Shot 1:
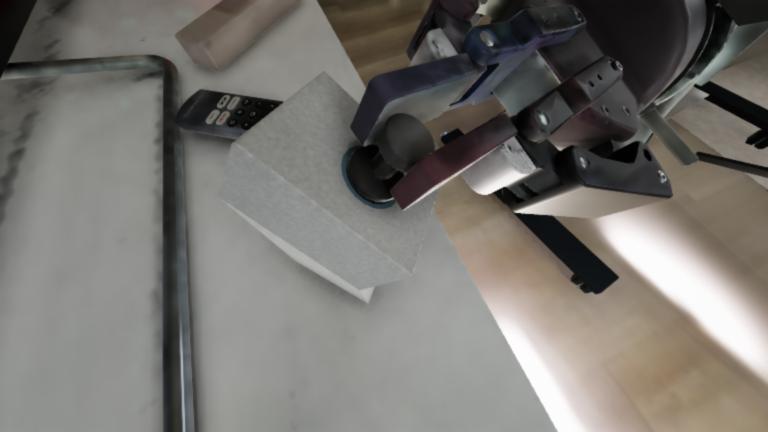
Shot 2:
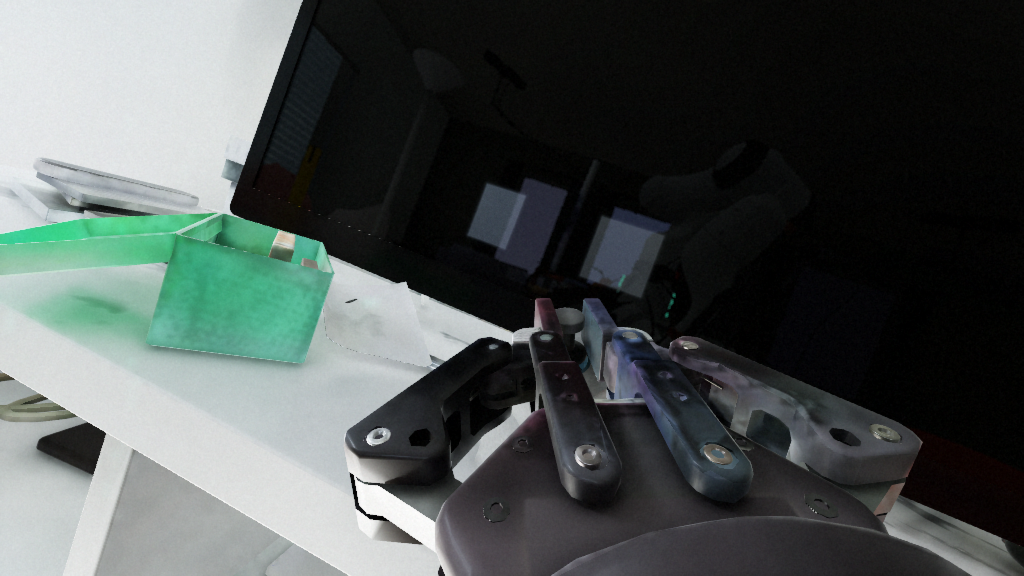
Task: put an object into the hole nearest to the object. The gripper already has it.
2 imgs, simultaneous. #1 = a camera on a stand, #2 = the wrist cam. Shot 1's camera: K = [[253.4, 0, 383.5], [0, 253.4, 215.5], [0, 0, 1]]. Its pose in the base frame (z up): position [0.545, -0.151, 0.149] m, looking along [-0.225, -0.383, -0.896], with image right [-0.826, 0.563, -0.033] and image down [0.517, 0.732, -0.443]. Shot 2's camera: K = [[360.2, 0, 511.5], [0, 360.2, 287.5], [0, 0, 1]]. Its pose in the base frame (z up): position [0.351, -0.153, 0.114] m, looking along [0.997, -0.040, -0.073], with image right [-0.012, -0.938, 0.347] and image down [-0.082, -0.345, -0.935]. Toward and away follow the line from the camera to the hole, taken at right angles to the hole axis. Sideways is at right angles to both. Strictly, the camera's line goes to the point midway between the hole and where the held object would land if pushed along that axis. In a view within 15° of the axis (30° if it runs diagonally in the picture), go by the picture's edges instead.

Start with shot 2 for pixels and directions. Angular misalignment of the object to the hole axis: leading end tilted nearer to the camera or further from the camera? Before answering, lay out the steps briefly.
If it were straight, the object would be seen about 45° from end-on
It's seen about 53° from end-on
Its rear end leans 53 - 45 = 8° further from the camera, so its leading end points nearer to the camera
Final answer: nearer
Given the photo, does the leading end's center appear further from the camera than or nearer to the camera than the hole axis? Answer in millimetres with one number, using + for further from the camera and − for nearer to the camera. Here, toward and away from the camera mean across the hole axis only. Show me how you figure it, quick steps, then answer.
Shot 2: leading end at (565, 354), hole at (566, 357)
Shot 1: leading end at (374, 175), hole at (373, 176)
Let g be the gap along the axis, d the offset away from shot 2's camera, and s the offset to the right in shot 2
s ≈ -0.3 mm
In shot 2 it looks 1.3 mm out along the axis: 0.7 g + 0.72 d = 1.3
In shot 1 it looks 0.7 mm out along the axis: 0.72 g - 0.64 d + 0.26 s = 0.7
Solving: g = 1.4 mm, d = 0.4 mm
Final answer: 0.4
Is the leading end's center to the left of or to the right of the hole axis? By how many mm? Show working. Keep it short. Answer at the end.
Leading end at (565, 354), hole at (566, 357)
Gap along the axis ≈ 1.5 mm
Pushed straight in, it lands at (565, 357)
Its miss has a component of 0.5 px to the left
Scale that way ≈ 2.09 px/mm
Offset = 0.5 / 2.09 = 0.2 mm
Final answer: left, 0.2 mm
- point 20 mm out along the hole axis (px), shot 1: (412, 143)
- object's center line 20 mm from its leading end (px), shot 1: (408, 141)
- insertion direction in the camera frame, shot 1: [-0.59, 0.35, 0.73]
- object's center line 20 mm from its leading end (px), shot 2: (567, 319)
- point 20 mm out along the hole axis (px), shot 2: (567, 326)
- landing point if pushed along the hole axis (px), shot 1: (372, 177)
